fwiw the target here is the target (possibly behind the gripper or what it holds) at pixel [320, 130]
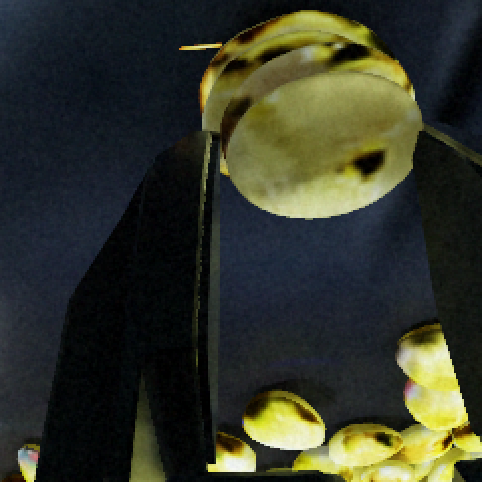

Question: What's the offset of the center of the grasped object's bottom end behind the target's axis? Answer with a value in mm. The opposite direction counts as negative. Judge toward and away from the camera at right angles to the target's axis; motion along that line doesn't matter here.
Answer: 0.4

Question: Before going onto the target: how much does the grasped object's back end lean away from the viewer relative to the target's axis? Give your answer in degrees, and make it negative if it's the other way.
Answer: 4
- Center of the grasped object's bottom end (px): (324, 143)
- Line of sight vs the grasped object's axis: 47°
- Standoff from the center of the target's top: 2.8 mm
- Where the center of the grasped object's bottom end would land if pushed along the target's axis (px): (321, 132)
